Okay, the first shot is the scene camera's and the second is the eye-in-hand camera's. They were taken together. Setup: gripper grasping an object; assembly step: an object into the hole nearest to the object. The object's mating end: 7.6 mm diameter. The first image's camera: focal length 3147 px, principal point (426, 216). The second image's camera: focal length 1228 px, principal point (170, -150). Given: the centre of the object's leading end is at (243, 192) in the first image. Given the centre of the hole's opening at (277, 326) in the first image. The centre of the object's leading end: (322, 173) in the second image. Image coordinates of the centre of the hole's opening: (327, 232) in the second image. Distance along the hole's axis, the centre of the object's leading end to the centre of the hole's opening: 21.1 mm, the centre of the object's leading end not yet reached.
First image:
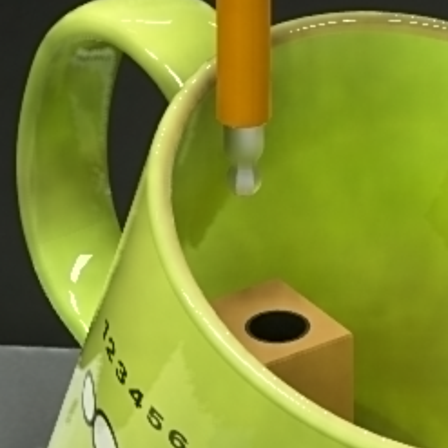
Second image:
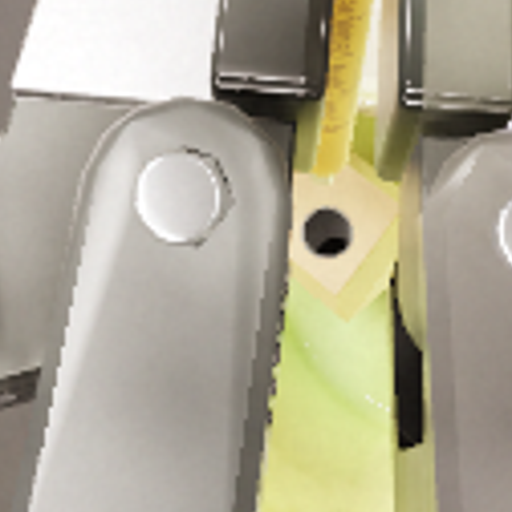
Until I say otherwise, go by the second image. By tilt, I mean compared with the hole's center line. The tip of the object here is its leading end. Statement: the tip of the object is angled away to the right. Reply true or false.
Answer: false

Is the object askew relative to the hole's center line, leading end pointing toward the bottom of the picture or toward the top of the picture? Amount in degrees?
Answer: 0.6° down

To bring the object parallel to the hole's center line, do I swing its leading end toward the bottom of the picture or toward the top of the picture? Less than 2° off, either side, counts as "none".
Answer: none

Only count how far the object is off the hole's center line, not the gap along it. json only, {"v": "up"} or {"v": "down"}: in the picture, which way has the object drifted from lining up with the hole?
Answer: {"v": "up"}

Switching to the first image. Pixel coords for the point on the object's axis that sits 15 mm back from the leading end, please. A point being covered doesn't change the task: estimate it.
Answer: (243, 94)

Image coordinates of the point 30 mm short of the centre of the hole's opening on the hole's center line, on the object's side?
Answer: (273, 145)

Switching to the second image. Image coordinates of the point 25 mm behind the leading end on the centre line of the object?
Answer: (326, 126)

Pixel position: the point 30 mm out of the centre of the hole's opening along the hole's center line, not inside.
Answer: (312, 190)

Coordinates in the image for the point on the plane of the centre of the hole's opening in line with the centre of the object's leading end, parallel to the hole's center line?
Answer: (331, 204)

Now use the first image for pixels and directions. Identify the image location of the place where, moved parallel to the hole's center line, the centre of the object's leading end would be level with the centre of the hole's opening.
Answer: (247, 318)

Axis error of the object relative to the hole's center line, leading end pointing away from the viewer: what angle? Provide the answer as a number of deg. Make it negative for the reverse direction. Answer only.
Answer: -6.1

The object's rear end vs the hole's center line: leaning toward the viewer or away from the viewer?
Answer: Away
